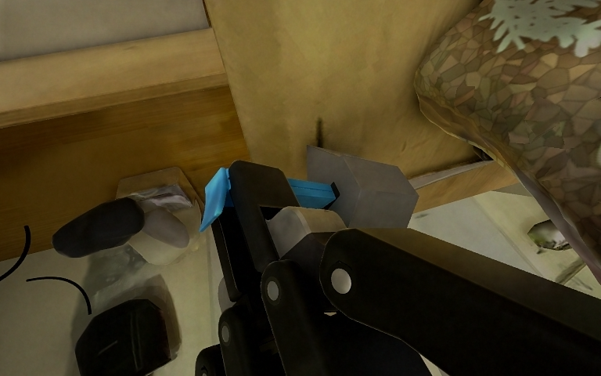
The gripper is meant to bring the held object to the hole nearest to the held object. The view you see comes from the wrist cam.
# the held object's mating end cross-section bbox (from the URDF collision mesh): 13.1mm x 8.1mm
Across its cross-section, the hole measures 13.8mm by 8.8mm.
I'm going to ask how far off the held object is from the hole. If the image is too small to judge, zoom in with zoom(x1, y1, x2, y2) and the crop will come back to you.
zoom(270, 170, 370, 270)
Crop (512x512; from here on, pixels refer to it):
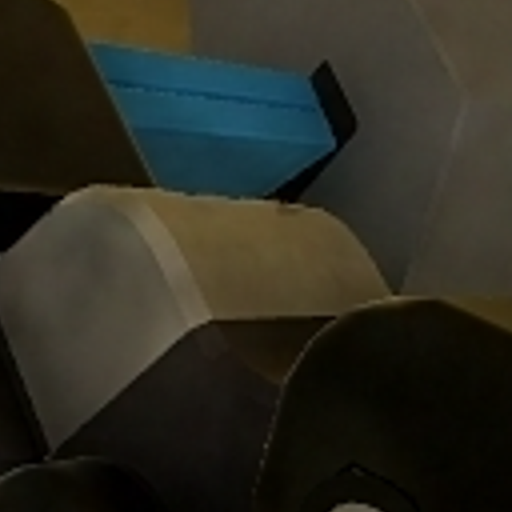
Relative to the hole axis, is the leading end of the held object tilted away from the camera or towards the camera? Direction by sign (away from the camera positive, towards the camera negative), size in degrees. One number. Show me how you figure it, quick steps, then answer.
Leading end at (277, 144)
10 mm back along its center line: (206, 137)
If it were straight, that would be at (190, 136)
The difference has a component of 13.9 px towards the camera
At about 5.99 px/mm, that's 13.9 / 5.99 = 2.3 mm
Its rear end leans asin(2.3 / 10) = 13° that way, so its leading end points away from the camera
Answer: 13
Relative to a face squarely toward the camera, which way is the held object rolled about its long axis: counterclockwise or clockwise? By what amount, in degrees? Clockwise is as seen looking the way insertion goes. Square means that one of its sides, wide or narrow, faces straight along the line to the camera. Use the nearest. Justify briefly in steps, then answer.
Across its leading end, its midline runs from (262, 108) to (292, 181)
Square to the camera, that would run from (281, 102) to (273, 186)
So it's rolled about 34° counterclockwise
Answer: 34° counterclockwise
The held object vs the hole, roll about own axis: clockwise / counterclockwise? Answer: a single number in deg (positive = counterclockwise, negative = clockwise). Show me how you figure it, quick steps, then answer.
Across its leading end, its midline runs from (262, 108) to (292, 181)
Matched to the hole, that would run from (258, 111) to (296, 178)
So it's rolled about 8° clockwise
Answer: -8
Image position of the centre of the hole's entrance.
(305, 136)
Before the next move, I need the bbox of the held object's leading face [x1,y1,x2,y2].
[217, 72, 341, 213]
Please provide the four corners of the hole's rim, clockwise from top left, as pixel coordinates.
(326, 56), (360, 126), (284, 214), (255, 145)
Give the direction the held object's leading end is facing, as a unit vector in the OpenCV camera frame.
[0.71, 0.09, 0.70]
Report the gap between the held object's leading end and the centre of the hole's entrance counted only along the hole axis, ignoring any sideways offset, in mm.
3.2
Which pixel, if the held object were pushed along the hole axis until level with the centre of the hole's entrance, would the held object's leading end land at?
(303, 146)
